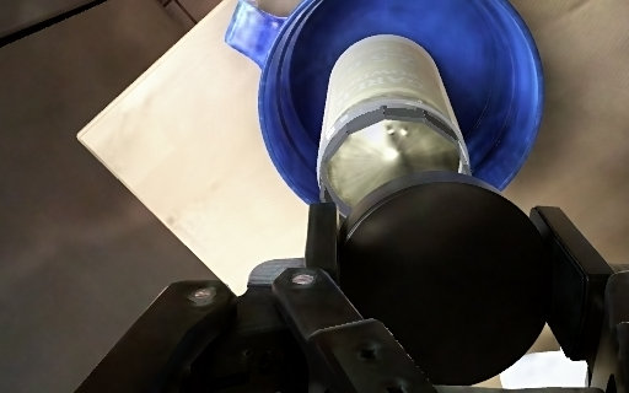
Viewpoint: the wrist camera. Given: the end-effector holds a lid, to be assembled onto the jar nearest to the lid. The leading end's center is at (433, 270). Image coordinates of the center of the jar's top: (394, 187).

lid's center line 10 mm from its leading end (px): (441, 284)
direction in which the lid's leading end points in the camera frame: [0.00, -0.22, 0.97]

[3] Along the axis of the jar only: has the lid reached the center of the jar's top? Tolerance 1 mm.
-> no
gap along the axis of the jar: 0.040 m
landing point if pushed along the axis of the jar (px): (418, 202)
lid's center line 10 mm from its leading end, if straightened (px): (438, 292)

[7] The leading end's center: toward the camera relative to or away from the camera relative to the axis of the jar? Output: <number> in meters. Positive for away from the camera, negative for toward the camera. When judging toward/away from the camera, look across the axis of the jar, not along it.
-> 0.006

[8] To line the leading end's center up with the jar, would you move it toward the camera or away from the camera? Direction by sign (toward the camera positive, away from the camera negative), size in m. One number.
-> 0.006

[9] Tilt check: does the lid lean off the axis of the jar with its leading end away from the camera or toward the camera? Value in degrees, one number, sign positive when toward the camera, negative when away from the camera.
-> -11

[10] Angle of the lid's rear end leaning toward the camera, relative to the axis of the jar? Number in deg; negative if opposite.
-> 11

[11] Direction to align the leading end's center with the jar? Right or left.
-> left

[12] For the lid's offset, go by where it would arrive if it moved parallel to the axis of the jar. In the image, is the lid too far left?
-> No

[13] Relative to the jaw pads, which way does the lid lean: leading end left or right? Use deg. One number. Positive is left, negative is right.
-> 0

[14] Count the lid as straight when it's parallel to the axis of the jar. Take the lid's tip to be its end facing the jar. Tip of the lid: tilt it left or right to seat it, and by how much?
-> Right by 6°
